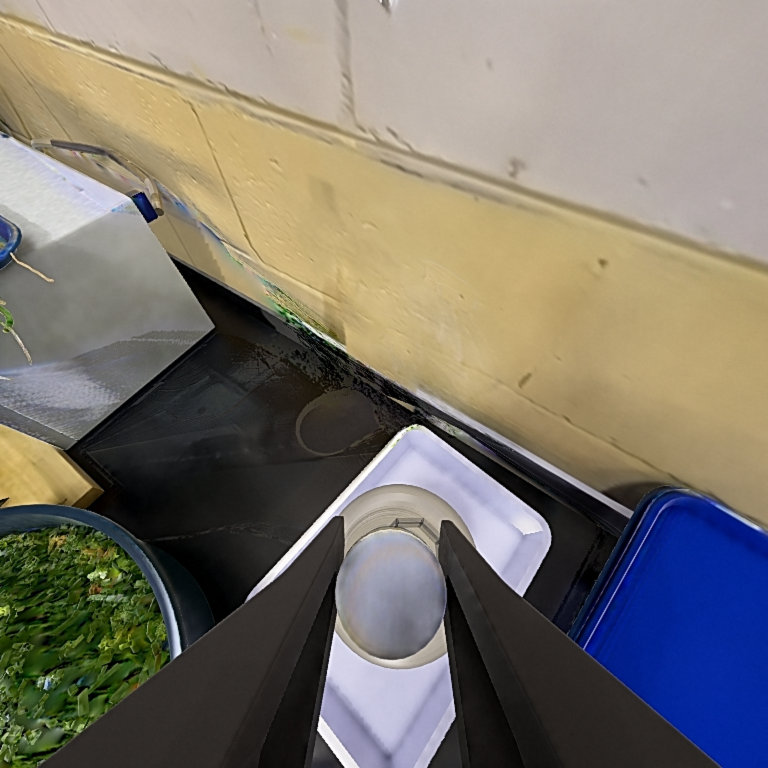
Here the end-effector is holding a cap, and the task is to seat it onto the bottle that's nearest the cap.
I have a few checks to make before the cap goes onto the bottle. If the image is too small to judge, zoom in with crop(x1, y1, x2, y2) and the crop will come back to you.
crop(280, 440, 570, 730)
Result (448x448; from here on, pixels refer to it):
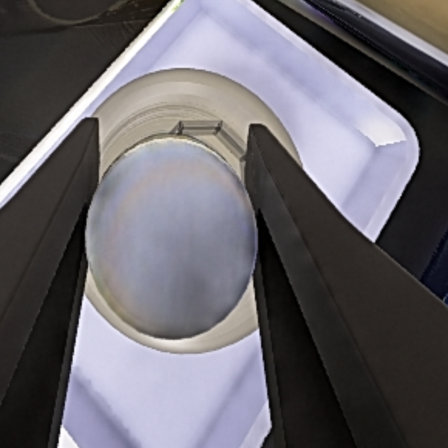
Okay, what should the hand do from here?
Tilt the cap's back end 4° up in the image, pivoting on its leading end. Shift the cap 0.008 m right and 0.009 m up in the image. Then guide it straight on.
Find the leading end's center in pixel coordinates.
(170,223)
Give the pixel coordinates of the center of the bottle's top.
(203,176)
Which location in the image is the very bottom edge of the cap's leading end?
(171,325)
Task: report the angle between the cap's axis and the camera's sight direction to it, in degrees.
4
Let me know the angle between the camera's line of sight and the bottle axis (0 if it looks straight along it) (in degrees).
6
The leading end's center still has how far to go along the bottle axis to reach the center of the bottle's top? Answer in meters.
Unclear from nearly end-on: probably 0.001 to 0.015 m. A look from the side would settle it.
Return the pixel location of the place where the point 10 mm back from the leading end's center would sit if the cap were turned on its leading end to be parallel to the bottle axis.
(171,223)
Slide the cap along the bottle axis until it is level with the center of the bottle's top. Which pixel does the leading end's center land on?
(169,222)
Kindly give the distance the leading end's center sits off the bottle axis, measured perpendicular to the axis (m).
0.012
